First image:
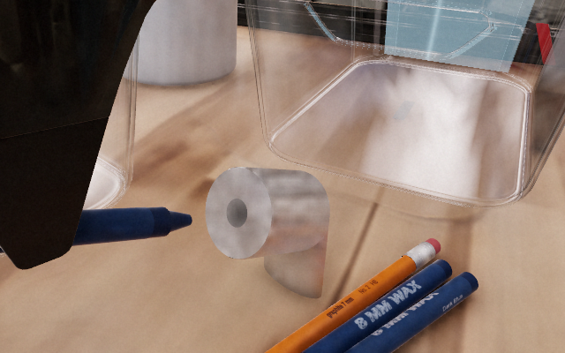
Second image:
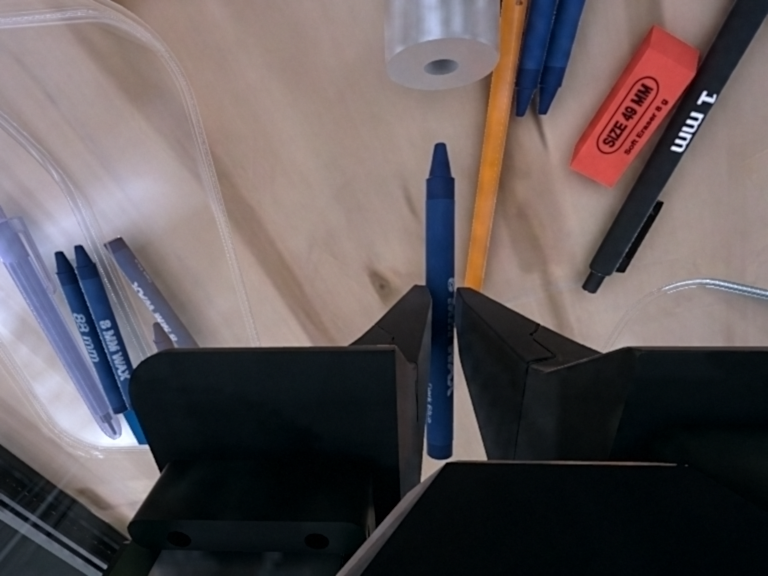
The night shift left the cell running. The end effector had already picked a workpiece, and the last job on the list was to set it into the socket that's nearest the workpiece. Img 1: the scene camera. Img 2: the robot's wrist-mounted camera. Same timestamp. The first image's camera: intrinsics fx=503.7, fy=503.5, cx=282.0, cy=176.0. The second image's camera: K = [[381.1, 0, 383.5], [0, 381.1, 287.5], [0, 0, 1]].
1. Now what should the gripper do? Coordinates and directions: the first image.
Shift the workpiece 0.0014 m up in the image and 0.0009 m towards the camera. Then guide it straight in.
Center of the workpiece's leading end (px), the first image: (189, 219)
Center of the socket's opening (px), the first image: (236, 213)
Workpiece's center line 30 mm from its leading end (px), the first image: (90, 226)
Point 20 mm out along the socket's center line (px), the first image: (187, 215)
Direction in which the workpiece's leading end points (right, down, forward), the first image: [0.63, 0.01, 0.78]
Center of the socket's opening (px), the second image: (441, 67)
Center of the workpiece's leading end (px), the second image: (440, 143)
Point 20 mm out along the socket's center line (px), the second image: (441, 147)
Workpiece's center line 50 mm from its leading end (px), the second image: (439, 326)
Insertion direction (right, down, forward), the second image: [-0.02, -0.99, -0.11]
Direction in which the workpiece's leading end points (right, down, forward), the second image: [-0.02, -0.99, -0.13]
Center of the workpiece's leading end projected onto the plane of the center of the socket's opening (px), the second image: (439, 70)
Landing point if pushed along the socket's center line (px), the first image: (234, 217)
